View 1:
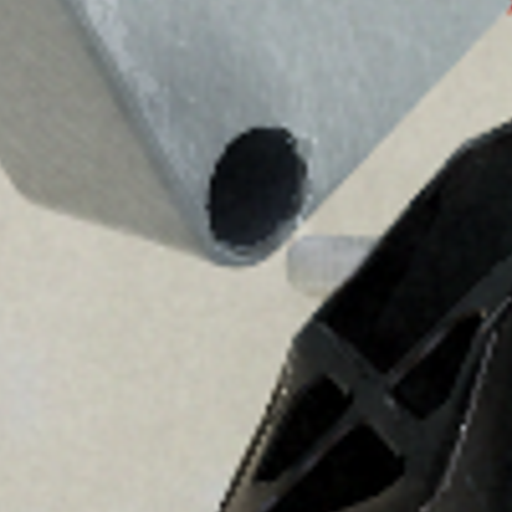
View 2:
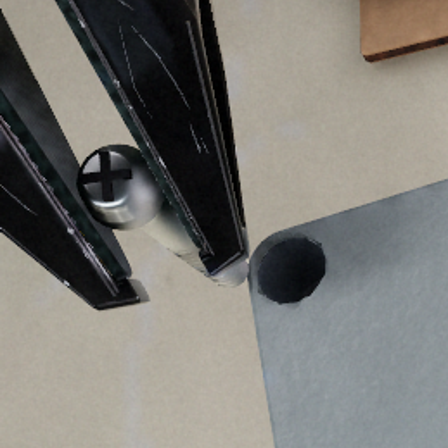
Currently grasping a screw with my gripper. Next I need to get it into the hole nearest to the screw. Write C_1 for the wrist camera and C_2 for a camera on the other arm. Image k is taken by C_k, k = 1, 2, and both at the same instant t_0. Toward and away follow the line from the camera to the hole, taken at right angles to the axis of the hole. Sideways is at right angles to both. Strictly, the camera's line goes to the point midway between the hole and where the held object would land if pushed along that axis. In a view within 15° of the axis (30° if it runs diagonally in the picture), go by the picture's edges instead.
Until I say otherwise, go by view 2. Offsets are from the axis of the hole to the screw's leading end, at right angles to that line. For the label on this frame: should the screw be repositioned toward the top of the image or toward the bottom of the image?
Top
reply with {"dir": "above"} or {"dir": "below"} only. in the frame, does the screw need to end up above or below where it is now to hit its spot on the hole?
{"dir": "above"}
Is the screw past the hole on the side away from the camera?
Yes
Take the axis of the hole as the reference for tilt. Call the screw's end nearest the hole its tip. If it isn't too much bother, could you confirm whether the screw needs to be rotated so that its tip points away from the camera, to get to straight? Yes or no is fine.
No
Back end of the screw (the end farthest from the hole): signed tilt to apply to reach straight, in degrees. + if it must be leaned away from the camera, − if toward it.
12°
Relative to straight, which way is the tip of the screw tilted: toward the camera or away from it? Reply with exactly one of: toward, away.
away
